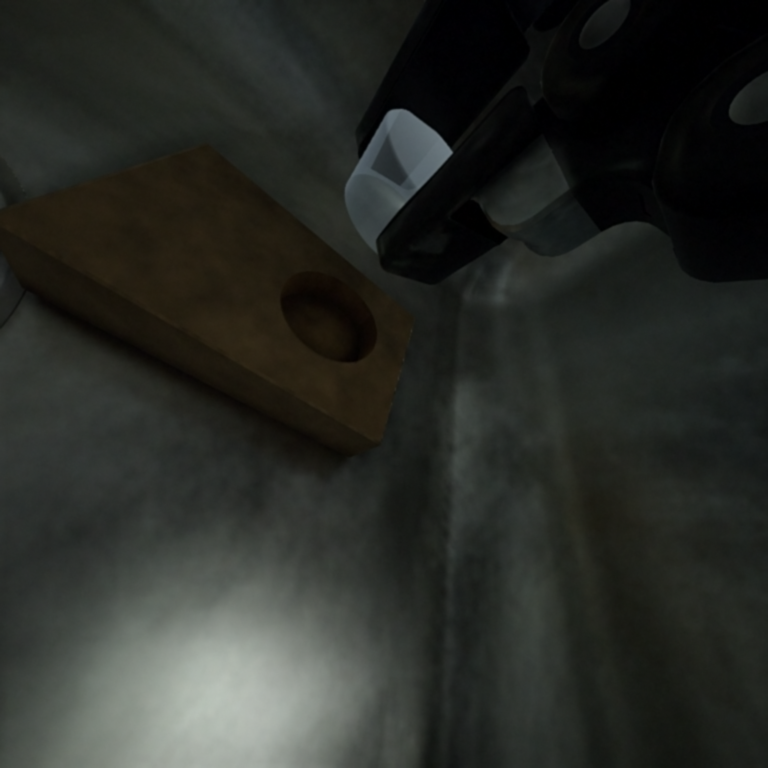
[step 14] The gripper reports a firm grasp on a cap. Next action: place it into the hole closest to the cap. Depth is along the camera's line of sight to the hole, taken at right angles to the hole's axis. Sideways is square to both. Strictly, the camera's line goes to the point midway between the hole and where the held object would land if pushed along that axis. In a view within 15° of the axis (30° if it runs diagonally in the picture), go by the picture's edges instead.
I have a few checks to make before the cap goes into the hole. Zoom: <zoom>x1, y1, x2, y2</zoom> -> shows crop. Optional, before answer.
<zoom>200, 120, 540, 460</zoom>
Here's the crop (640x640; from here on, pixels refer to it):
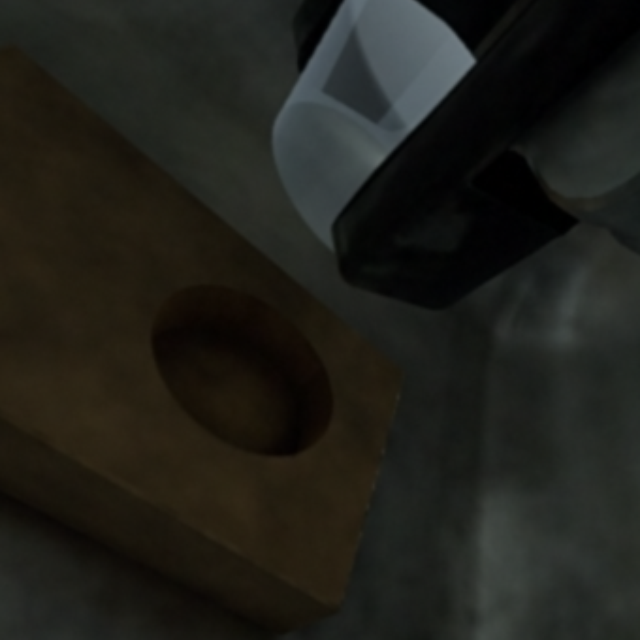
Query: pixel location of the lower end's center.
(359, 192)
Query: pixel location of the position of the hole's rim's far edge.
(288, 319)
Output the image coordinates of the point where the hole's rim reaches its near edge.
(205, 430)
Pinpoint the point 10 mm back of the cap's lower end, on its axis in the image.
(404, 139)
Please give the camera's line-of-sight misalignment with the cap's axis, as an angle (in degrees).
59
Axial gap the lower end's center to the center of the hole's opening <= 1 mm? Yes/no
no
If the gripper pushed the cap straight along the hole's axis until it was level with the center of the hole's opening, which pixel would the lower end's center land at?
(286, 291)
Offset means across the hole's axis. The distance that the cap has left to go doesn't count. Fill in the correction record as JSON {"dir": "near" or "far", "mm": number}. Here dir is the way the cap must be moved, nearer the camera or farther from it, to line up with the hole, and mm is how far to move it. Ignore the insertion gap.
{"dir": "near", "mm": 21.4}
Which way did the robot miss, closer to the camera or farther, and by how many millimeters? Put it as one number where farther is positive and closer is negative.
+21.4 mm
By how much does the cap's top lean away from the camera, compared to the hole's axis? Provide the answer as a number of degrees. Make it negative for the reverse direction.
-7
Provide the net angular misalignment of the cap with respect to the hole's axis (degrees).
8
